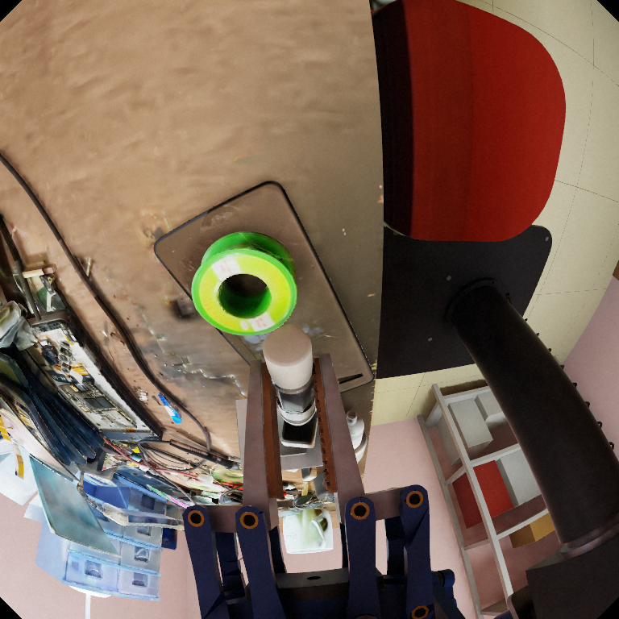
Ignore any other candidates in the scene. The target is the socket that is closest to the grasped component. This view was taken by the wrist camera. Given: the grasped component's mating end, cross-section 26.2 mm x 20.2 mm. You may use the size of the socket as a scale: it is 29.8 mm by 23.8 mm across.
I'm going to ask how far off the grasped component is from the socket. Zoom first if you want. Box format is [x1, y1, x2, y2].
[200, 290, 400, 490]
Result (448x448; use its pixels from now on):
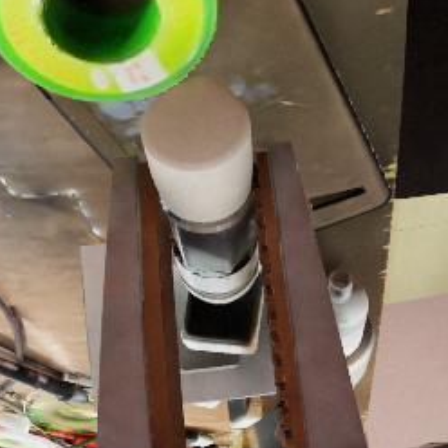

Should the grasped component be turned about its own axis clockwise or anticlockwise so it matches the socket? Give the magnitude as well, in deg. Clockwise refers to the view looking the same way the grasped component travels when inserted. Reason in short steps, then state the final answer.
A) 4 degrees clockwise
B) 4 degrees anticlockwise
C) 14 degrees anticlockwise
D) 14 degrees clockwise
Across its leading end, its midline runs from (192, 303) to (262, 310)
Matched to the socket, that would run from (192, 311) to (262, 302)
So it's rolled about 14° clockwise
So: C

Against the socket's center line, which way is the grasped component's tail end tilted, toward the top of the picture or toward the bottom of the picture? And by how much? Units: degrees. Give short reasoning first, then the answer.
Leading end at (227, 307)
50 mm back along its center line: (210, 214)
If it were straight, that would be at (211, 291)
The difference has a component of 78.7 px toward the top of the picture
At about 5.31 px/mm, that's 78.7 / 5.31 = 14.8 mm
Its tail end leans asin(14.8 / 50) = 17° that way, so its leading end points toward the bottom of the picture
So: Up, 17 degrees

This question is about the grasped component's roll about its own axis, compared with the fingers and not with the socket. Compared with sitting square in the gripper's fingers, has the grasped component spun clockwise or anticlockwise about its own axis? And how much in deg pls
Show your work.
Across its leading end, its midline runs from (192, 303) to (262, 310)
Square in the fingers, that would run from (192, 310) to (262, 303)
So it's rolled about 13° clockwise
So: Clockwise, 13 degrees

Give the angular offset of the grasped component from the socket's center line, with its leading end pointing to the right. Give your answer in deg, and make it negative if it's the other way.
1

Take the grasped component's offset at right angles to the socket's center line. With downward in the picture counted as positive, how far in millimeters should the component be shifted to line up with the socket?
+2.4 mm

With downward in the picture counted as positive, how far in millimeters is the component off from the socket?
-2.4 mm
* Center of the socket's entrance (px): (193, 317)
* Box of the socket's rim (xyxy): [147, 258, 239, 374]
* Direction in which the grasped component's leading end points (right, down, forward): [0.04, 0.69, 0.72]
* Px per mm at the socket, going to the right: 3.8
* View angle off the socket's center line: 7 degrees
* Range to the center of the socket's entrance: 17.7 cm
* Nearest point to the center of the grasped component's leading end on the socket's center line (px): (190, 316)
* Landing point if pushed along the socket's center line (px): (228, 308)
